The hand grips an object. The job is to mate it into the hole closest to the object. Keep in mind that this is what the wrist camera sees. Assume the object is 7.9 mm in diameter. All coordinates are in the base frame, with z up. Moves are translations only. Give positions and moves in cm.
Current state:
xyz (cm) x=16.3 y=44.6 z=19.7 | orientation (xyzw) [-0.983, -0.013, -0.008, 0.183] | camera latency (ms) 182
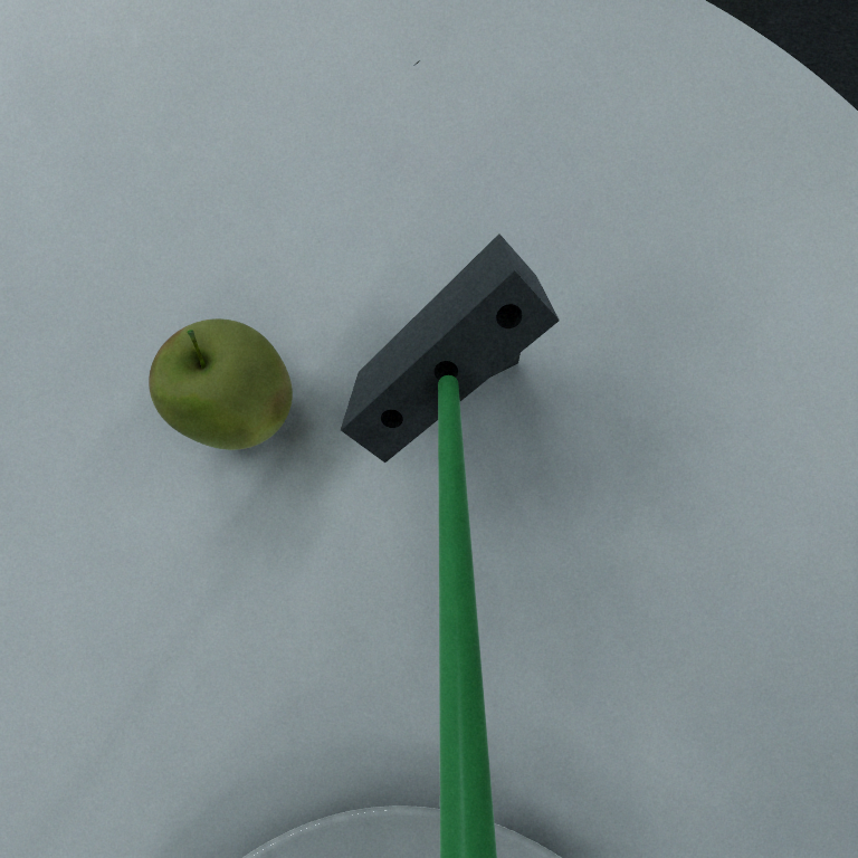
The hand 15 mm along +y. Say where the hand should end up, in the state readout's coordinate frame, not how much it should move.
x=16.3 y=46.1 z=19.7

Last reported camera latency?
182 ms
